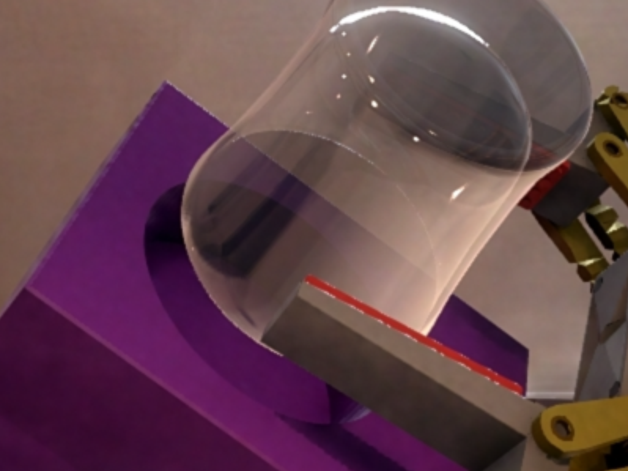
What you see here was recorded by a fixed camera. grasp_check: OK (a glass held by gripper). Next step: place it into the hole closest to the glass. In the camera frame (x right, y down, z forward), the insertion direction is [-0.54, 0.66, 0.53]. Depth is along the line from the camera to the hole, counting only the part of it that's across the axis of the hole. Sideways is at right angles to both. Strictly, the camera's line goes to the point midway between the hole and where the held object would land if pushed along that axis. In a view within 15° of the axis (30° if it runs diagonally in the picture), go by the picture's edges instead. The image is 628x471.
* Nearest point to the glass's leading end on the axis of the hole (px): [313, 250]
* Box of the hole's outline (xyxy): [143, 179, 390, 423]
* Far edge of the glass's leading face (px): [381, 167]
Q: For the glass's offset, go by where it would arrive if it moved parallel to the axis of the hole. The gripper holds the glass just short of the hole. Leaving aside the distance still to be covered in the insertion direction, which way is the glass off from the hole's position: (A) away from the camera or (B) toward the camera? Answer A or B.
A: A
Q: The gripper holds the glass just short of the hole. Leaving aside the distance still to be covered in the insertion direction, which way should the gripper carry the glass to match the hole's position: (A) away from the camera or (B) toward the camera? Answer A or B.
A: B
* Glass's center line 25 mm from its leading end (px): [354, 190]
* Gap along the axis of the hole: 19.2 mm
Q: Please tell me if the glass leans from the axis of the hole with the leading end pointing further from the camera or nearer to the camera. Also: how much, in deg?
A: 17.8° further
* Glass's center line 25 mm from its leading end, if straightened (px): [371, 181]
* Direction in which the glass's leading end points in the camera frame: [-0.33, 0.58, 0.75]
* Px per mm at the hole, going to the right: 3.7
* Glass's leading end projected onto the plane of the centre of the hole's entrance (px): [273, 284]
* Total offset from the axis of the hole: 4.0 mm
